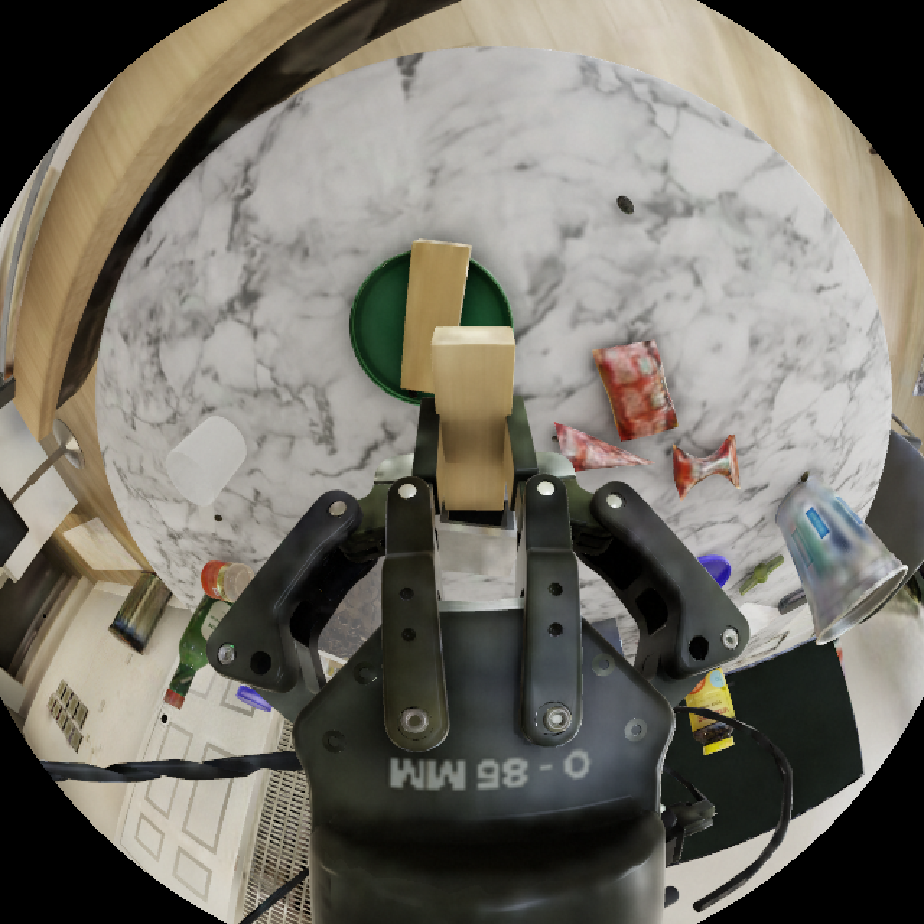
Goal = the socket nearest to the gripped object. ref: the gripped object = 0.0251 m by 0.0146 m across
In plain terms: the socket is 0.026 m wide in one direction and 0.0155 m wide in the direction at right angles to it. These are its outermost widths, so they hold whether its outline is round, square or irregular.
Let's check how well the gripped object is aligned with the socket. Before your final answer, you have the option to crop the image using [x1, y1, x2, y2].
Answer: [270, 270, 590, 590]
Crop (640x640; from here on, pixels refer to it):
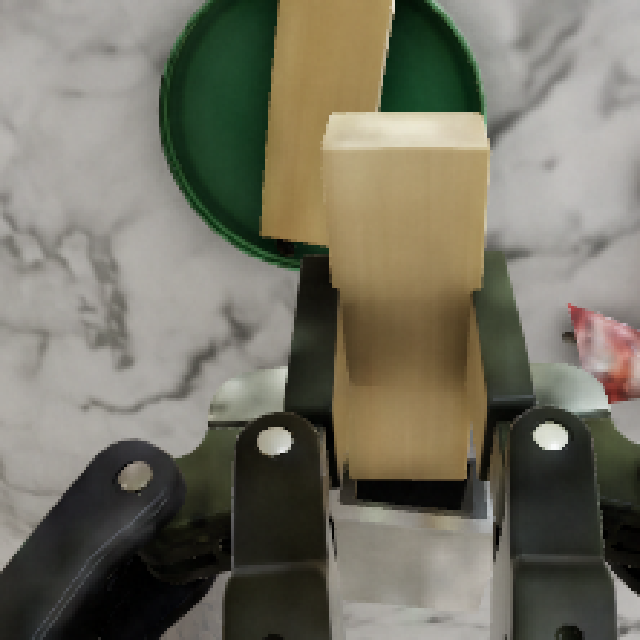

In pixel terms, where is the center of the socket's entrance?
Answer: (415,481)

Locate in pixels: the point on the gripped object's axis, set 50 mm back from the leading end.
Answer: (406,265)

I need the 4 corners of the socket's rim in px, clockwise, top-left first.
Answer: (360,451), (471,464), (473,512), (353,499)

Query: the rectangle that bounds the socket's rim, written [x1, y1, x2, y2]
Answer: [353, 451, 473, 512]

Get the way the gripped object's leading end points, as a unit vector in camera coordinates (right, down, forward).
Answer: [0.03, 0.73, 0.69]

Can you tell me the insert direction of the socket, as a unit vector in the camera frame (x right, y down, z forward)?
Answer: [-0.10, 0.80, 0.60]

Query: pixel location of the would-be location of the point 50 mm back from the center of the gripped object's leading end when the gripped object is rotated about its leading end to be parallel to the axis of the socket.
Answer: (440,250)

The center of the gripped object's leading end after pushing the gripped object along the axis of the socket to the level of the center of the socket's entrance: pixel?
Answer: (405,470)

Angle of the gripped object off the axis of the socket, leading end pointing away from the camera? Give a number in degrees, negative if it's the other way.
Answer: +8

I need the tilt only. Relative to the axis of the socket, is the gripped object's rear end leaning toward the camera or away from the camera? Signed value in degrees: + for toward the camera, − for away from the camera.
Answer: +8

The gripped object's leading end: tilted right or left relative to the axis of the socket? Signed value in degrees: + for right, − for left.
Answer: +6

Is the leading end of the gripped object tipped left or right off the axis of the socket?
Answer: Right

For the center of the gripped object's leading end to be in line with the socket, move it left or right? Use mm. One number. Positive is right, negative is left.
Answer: +3

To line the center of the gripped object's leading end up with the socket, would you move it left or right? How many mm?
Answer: Right, 3 mm

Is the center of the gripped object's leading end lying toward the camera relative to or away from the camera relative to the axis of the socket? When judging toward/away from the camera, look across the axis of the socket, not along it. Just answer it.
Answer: Away
